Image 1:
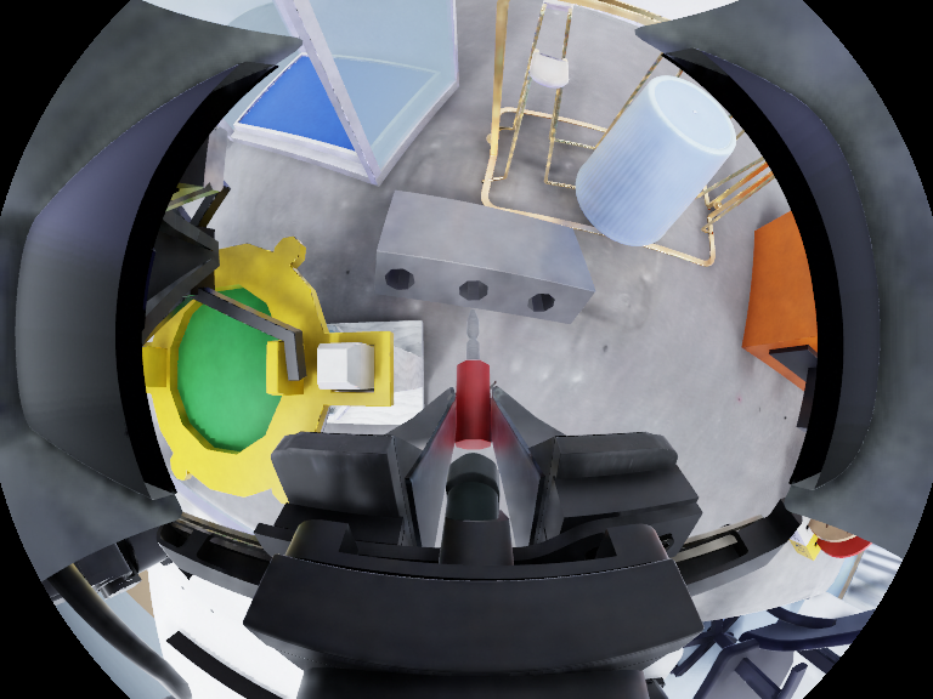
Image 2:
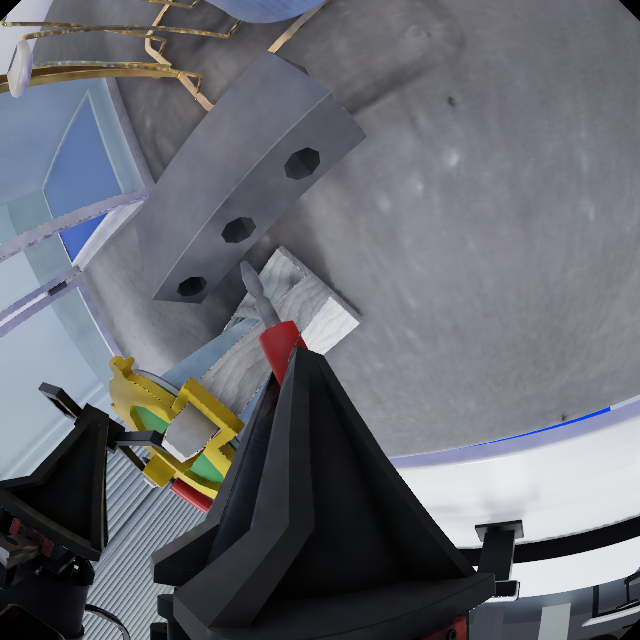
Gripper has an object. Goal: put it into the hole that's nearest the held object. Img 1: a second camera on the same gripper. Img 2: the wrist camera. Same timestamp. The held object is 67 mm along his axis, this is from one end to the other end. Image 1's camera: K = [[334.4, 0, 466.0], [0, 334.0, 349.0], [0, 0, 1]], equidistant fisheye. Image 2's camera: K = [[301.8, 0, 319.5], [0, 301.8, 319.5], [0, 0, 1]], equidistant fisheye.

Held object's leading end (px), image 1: x=472, y=310
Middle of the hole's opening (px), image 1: x=473, y=290
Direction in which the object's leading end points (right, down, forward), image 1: [0.01, -0.84, 0.55]
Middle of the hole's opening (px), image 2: x=238, y=230
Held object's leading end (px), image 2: x=243, y=262
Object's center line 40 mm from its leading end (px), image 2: x=286, y=350
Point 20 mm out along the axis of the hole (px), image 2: x=255, y=264
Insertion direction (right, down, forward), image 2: [-0.47, -0.83, 0.31]
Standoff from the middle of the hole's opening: 18.4 mm
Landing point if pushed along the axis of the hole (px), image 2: x=228, y=231
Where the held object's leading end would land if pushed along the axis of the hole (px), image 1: x=472, y=284

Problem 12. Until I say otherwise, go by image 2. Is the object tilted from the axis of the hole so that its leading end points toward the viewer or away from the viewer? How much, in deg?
Toward, 1 degree

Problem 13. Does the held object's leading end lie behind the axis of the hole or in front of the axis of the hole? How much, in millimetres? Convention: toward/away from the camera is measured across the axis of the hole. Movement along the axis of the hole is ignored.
In front, 2.7 mm

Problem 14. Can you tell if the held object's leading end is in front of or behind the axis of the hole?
In front

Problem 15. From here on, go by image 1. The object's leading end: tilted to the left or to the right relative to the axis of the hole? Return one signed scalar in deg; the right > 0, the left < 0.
1
